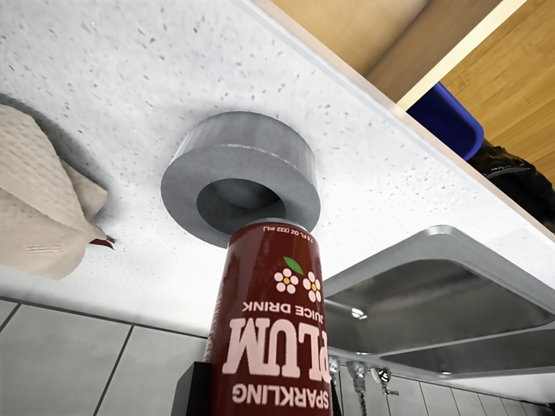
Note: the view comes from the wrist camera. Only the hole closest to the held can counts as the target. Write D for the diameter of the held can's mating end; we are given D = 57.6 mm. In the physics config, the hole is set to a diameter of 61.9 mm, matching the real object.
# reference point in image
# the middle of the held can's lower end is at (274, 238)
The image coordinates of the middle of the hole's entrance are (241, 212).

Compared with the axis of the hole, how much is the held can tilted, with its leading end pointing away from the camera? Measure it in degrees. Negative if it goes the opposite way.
-2

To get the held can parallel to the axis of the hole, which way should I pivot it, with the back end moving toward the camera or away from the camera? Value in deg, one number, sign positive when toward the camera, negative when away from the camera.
2

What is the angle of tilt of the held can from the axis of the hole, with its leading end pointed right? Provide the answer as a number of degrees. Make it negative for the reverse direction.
-1

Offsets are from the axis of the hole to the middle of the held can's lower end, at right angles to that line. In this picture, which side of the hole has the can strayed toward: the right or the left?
It has strayed toward the right.

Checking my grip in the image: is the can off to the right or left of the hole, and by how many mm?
Right, 24.6 mm

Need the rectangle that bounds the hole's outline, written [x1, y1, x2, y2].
[196, 178, 286, 237]

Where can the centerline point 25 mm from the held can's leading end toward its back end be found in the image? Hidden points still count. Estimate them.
(272, 274)

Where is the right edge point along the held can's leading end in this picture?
(309, 243)

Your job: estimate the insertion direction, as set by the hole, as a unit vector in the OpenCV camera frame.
[0.06, -0.74, 0.67]

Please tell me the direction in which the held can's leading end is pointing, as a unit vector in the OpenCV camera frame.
[0.05, -0.76, 0.64]

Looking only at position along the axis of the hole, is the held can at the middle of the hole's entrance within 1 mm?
no

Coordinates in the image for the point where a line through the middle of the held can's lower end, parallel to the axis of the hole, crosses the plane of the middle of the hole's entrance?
(276, 217)

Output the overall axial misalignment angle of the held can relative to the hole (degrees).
2°
